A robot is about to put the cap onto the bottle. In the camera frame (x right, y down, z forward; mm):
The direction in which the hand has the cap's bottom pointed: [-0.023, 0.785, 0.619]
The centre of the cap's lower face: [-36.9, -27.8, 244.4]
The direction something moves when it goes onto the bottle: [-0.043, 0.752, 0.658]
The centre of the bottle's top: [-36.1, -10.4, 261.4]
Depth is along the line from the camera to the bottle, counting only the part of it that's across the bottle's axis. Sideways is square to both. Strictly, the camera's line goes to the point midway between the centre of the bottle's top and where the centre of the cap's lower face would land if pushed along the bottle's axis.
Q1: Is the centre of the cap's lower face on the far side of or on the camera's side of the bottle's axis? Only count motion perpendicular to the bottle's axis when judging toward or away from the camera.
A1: Camera's side
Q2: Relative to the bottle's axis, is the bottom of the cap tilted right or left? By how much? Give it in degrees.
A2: Right, 1 degree
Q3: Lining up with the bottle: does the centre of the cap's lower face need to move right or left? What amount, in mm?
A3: Right, 2 mm
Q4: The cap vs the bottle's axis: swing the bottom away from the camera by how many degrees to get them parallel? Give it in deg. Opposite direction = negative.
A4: 3
